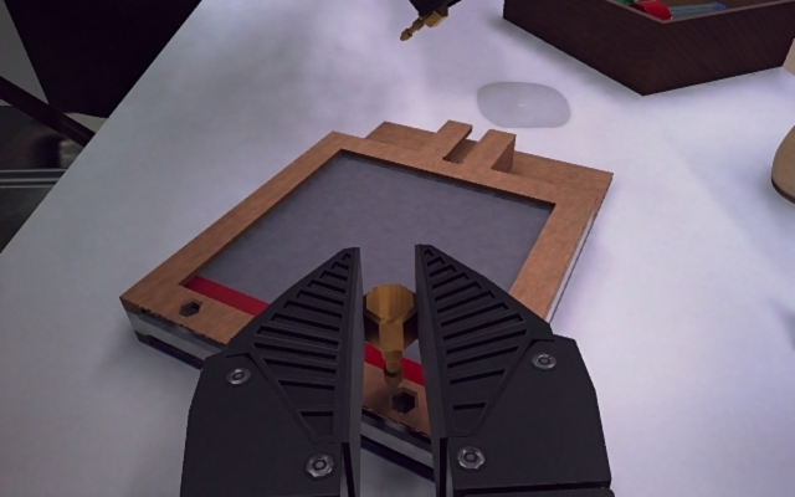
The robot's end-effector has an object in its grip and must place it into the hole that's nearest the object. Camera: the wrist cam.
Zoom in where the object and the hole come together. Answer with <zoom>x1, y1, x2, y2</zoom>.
<zoom>340, 290, 480, 430</zoom>
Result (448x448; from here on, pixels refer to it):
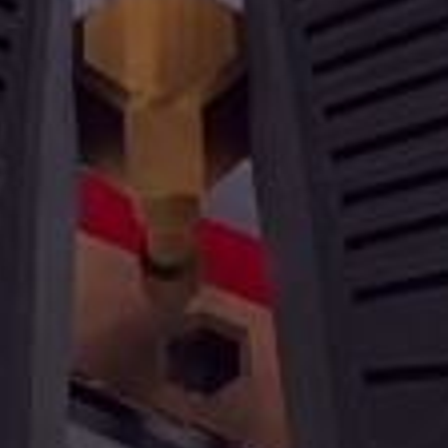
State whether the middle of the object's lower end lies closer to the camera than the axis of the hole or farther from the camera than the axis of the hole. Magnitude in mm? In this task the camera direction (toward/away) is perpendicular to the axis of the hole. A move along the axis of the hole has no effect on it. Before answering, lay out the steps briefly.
Leading end at [172, 306], hole at [203, 353]
Gap along the axis ≈ 2.2 mm
Pushed straight in, it lands at [173, 320]
Its miss has a component of 33.8 px farther from the camera
Scale that way ≈ 8.61 px/mm
Offset = 33.8 / 8.61 = 3.9 mm
Answer: 3.9 mm farther
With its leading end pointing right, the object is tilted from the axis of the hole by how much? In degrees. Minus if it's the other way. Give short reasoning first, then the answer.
Leading end at [172, 306]
30 mm back along its center line: [161, 88]
If it were straight, that would be at [165, 90]
The difference has a component of 3.7 px left
At about 11.69 px/mm, that's 3.7 / 11.69 = 0.3 mm
Its tail end leans asin(0.3 / 30) = 1° that way, so its leading end points right
Answer: 1
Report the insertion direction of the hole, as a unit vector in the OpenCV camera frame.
[0.02, 0.78, 0.63]
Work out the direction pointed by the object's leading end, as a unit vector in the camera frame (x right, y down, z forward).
[0.03, 0.78, 0.63]
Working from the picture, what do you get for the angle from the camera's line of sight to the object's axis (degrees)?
38
